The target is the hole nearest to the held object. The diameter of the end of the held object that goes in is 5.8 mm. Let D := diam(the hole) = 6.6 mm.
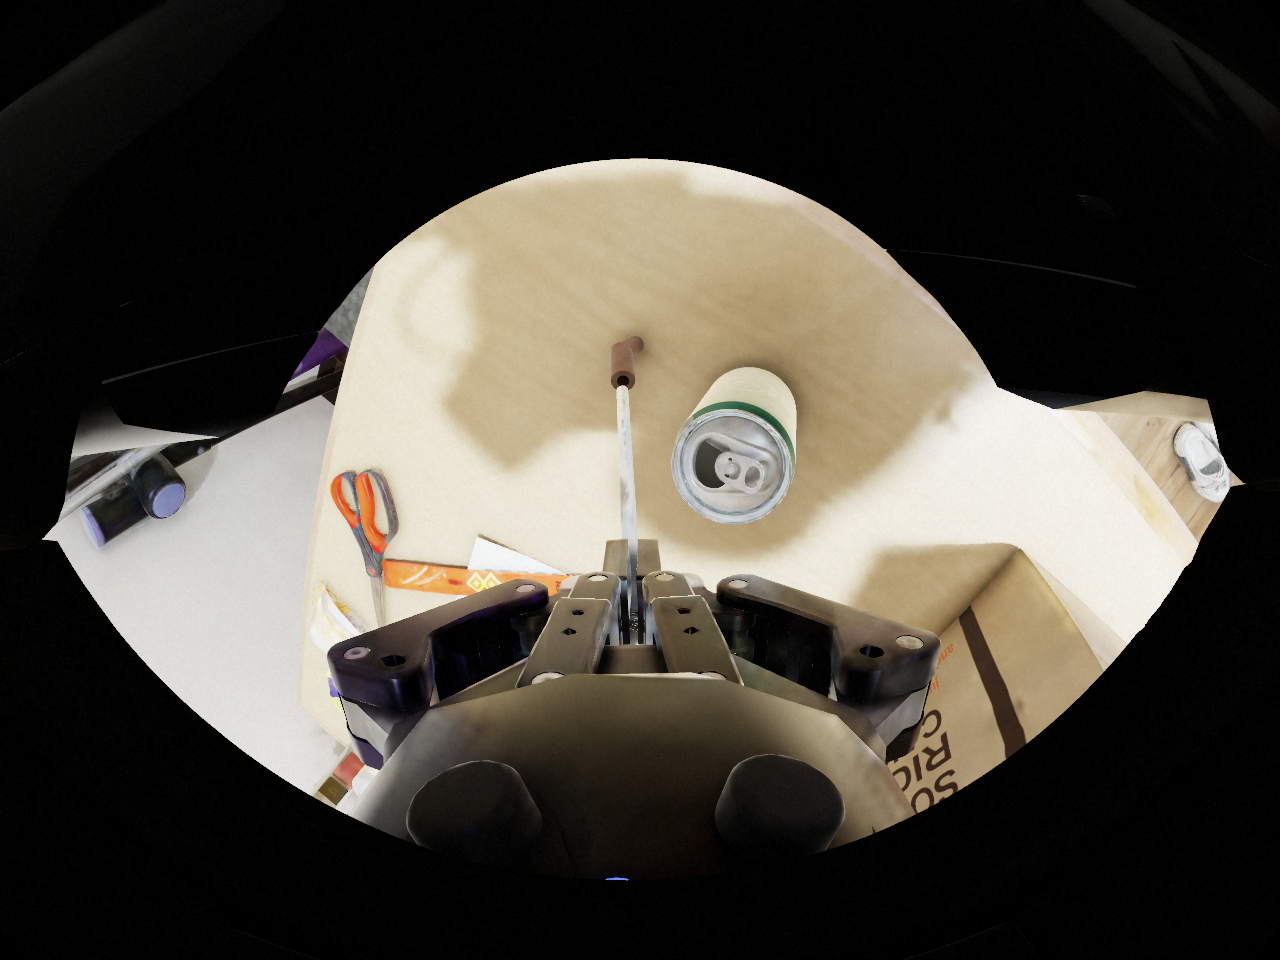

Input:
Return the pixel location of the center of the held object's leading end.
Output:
x=622, y=390
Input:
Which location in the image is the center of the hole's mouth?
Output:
x=623, y=381
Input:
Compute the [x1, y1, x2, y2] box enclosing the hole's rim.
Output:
[616, 375, 629, 386]
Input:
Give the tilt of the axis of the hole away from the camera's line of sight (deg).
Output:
29 degrees
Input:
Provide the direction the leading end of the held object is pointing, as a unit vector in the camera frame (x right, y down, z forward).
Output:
[-0.05, -0.64, 0.77]
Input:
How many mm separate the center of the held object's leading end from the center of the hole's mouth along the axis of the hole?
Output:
14 mm
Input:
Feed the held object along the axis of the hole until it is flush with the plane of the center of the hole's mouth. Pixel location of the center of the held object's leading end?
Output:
x=621, y=377
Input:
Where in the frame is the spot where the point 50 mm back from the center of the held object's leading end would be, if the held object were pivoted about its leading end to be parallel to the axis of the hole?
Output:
x=625, y=448
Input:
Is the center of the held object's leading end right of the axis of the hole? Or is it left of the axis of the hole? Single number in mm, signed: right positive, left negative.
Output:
-1
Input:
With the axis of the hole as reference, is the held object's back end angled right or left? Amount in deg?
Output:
0 degrees
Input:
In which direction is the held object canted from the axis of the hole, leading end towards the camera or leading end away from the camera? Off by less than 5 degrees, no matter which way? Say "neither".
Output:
neither
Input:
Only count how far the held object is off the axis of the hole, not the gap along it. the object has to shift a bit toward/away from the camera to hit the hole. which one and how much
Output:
away, 2 mm
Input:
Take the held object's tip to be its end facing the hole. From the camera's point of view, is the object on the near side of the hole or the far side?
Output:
The near side.
